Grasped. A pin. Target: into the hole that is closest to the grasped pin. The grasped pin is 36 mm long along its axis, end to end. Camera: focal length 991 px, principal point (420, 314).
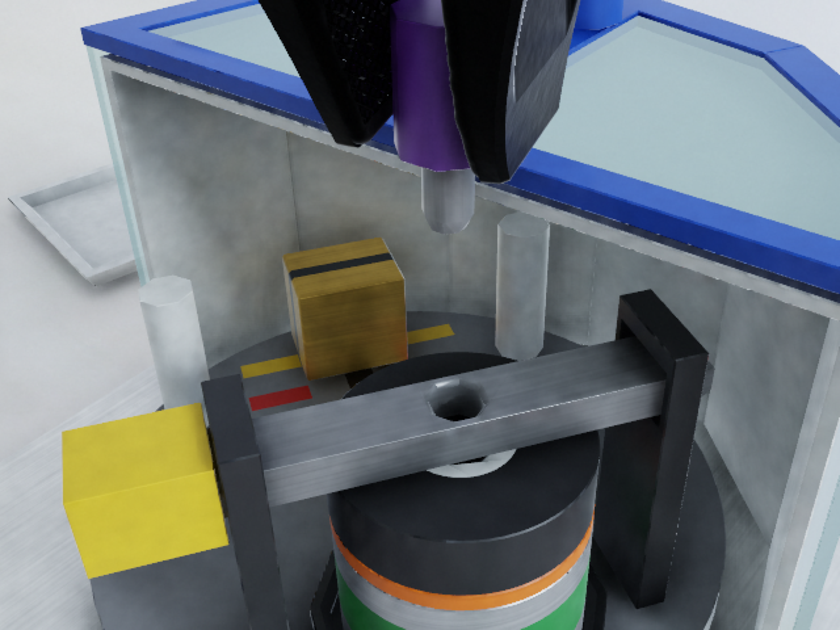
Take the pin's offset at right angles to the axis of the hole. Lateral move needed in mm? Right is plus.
1.3 mm
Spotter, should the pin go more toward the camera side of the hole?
Yes
